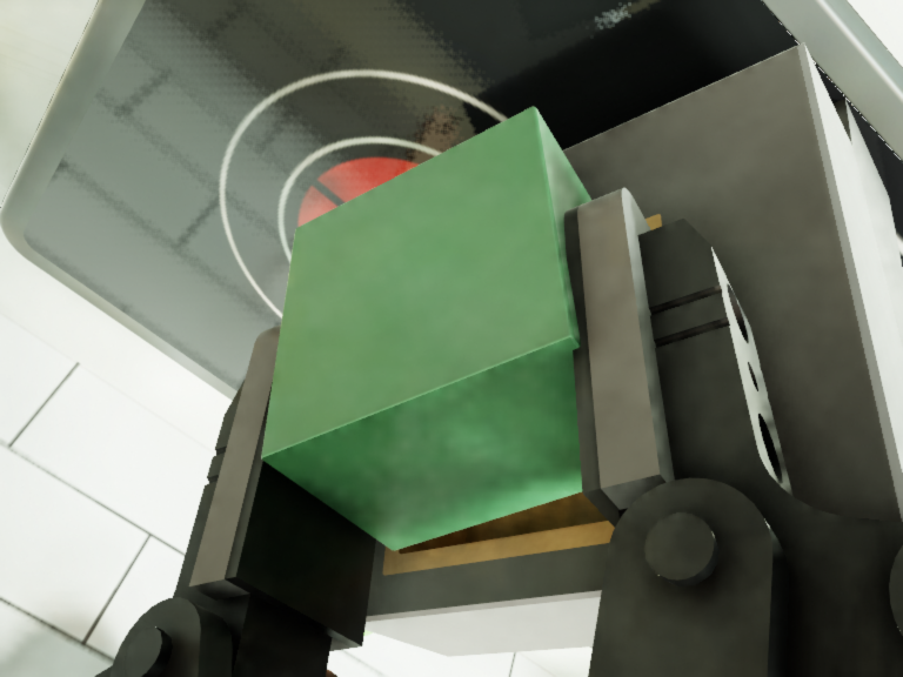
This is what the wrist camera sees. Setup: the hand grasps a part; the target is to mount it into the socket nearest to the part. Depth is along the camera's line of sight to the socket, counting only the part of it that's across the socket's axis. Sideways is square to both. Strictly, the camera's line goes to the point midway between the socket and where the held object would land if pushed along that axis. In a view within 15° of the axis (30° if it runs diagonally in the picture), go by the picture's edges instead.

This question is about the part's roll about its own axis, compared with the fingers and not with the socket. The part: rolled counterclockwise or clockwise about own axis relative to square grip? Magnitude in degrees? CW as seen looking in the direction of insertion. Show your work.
Across its leading end, its midline runs from (395, 431) to (639, 338)
Square in the fingers, that would run from (396, 422) to (641, 347)
So it's rolled about 5° counterclockwise
Answer: 5° counterclockwise
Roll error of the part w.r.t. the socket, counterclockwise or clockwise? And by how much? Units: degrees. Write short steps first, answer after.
Across its leading end, its midline runs from (395, 431) to (639, 338)
Matched to the socket, that would run from (397, 411) to (642, 359)
So it's rolled about 10° counterclockwise
Answer: 10° counterclockwise
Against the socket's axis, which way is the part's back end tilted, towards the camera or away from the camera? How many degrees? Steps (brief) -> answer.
If it were straight, the part would be seen about 43° from end-on
It's seen about 44° from end-on
Its back end leans 44 - 43 = 1° away from the camera, so its leading end points towards the camera
Answer: 1° away
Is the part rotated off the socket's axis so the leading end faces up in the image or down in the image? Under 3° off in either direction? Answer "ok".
down
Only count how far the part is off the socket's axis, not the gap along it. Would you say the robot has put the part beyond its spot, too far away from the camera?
No
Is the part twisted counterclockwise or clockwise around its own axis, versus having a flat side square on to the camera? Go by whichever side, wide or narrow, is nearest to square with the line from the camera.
clockwise
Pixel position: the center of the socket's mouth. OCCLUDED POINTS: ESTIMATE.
(520, 395)
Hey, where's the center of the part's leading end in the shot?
(510, 387)
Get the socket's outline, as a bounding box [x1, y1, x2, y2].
[398, 234, 662, 554]
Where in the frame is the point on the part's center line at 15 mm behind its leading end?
(453, 325)
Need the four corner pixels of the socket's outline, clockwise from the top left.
(423, 314), (644, 234), (662, 511), (398, 554)
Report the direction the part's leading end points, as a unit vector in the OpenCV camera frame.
[0.51, 0.56, 0.65]
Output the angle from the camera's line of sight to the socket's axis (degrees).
42
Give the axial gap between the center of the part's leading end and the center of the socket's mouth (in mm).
5.1
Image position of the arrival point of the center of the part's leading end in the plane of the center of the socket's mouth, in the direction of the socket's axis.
(530, 402)
